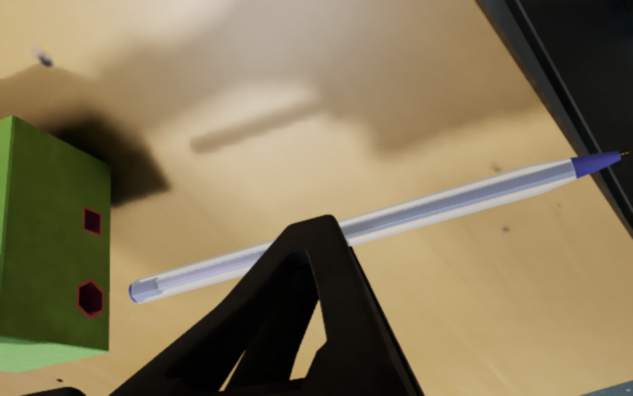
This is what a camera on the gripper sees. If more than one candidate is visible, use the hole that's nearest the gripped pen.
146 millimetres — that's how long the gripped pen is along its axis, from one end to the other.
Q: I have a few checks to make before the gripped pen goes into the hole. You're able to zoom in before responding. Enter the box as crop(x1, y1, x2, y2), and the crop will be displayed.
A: crop(50, 210, 230, 390)
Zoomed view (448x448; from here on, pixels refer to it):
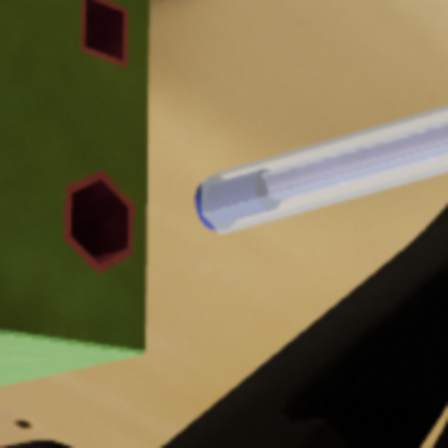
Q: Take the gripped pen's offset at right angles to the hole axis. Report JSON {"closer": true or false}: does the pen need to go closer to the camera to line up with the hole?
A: {"closer": false}
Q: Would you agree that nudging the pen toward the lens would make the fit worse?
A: Yes
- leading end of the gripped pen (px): [210, 208]
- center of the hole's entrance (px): [100, 221]
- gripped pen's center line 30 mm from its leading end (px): [411, 151]
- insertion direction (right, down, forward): [-0.91, 0.26, 0.33]
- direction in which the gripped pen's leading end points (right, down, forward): [-0.90, 0.28, 0.33]
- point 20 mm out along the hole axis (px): [223, 188]
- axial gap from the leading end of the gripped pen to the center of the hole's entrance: 0.0187 m
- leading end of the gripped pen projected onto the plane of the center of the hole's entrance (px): [94, 239]
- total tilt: 1.0°
